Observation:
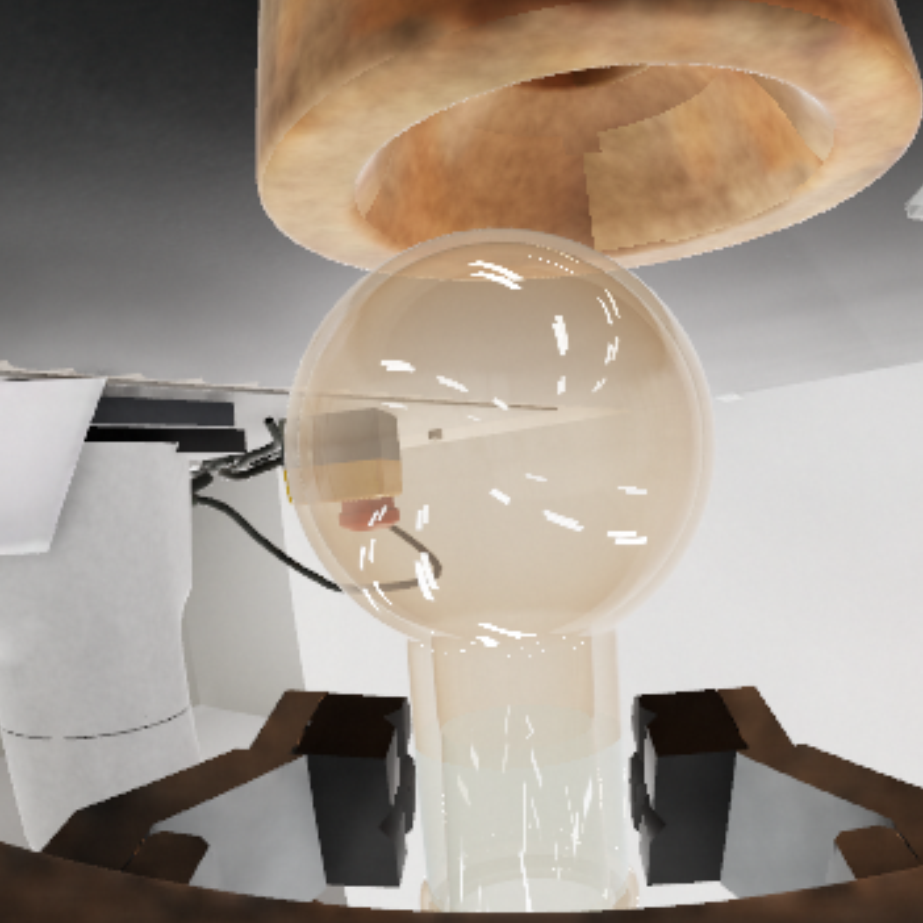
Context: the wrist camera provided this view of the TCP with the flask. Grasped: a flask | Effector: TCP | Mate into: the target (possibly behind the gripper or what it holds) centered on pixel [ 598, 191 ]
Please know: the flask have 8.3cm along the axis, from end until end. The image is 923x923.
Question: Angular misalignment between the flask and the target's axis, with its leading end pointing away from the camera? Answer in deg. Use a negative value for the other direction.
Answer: 1
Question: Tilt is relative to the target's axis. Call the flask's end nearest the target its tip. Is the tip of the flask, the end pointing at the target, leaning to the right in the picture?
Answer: Yes
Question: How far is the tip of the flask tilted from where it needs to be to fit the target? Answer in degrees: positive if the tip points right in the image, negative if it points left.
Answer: +4°
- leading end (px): (491, 239)
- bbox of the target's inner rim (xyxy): [353, 68, 834, 262]
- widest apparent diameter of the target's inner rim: 487 px
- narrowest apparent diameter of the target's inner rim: 183 px
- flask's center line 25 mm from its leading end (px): (500, 450)
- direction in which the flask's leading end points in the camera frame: [-0.05, -0.99, 0.14]
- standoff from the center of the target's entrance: 4 mm
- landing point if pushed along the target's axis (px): (487, 211)
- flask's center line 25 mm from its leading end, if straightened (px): (515, 449)
